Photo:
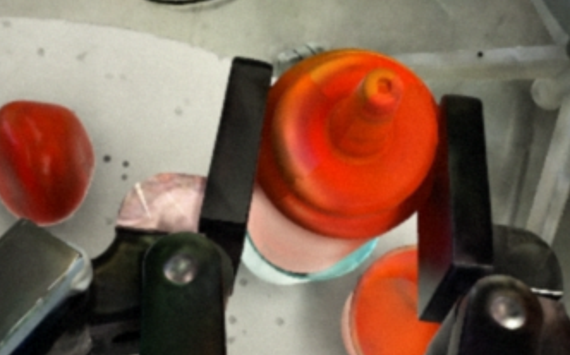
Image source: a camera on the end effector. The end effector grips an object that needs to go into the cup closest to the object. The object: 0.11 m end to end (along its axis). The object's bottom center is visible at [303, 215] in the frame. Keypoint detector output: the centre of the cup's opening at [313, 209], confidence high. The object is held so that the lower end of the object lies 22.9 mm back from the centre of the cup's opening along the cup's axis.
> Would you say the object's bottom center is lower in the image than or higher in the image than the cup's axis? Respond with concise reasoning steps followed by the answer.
Bottom at [303, 215], cup at [313, 209]
Gap along the axis ≈ 22.9 mm
Pushed straight in, it lands at [290, 229]
Its miss has a component of 21.0 px toward the bottom of the picture
Scale that way ≈ 2.96 px/mm
Offset = 21.0 / 2.96 = 7.1 mm
Answer: lower

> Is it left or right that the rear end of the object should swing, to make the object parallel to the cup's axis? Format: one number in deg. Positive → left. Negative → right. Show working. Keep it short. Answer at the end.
Bottom at [303, 215]
50 mm back along its center line: [327, 198]
If it were straight, that would be at [345, 172]
The difference has a component of 17.1 px left
At about 4.31 px/mm, that's 17.1 / 4.31 = 4.0 mm
Its rear end leans asin(4.0 / 50) = 5° that way, so its bottom points right
Answer: -5

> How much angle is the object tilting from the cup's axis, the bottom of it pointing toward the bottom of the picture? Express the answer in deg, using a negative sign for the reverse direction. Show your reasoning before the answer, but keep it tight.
Bottom at [303, 215]
50 mm back along its center line: [327, 198]
If it were straight, that would be at [345, 172]
The difference has a component of 26.2 px toward the bottom of the picture
At about 4.29 px/mm, that's 26.2 / 4.29 = 6.1 mm
Its rear end leans asin(6.1 / 50) = 7° that way, so its bottom points toward the top of the picture
Answer: -7

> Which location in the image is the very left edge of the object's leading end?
[246, 213]

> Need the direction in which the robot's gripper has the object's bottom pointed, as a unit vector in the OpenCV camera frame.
[-0.13, 0.08, 0.99]

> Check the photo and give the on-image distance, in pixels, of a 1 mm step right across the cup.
2.9
